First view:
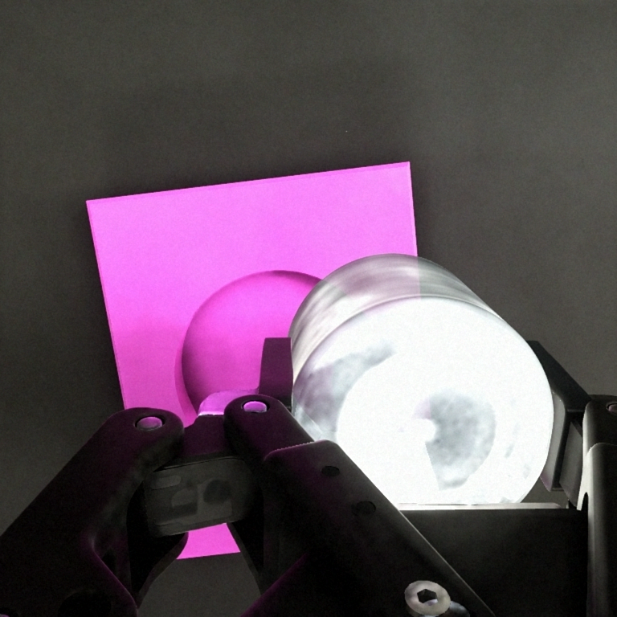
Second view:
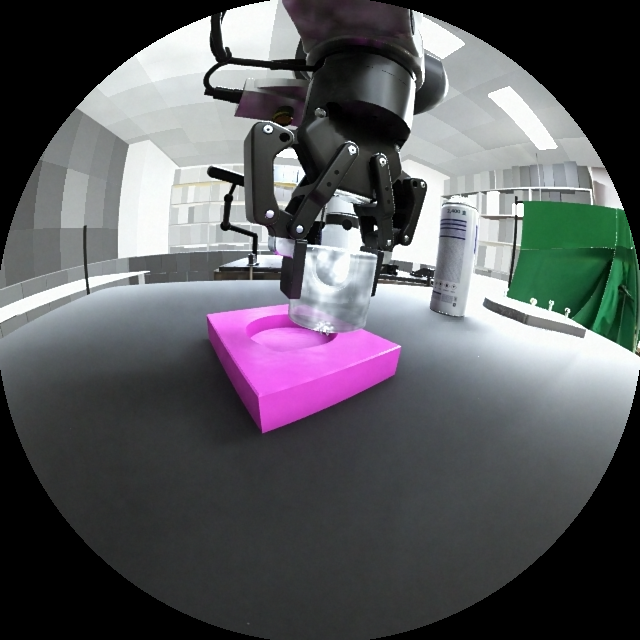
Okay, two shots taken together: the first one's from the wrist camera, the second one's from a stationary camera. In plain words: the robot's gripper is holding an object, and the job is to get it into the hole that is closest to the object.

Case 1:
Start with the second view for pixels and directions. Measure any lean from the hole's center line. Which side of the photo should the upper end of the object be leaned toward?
The left.
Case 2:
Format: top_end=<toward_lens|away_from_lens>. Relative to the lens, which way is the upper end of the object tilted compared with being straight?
top_end=toward_lens
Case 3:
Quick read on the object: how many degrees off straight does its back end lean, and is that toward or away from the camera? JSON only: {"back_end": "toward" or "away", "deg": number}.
{"back_end": "toward", "deg": 2.6}
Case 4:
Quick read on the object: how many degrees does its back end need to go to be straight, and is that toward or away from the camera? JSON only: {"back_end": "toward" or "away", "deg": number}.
{"back_end": "away", "deg": 2.6}
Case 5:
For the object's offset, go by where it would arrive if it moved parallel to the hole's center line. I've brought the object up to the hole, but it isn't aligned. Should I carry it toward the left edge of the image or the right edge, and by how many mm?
The left edge, 24 mm
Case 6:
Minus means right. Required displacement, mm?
24 mm
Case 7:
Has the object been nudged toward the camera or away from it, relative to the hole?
Away from it
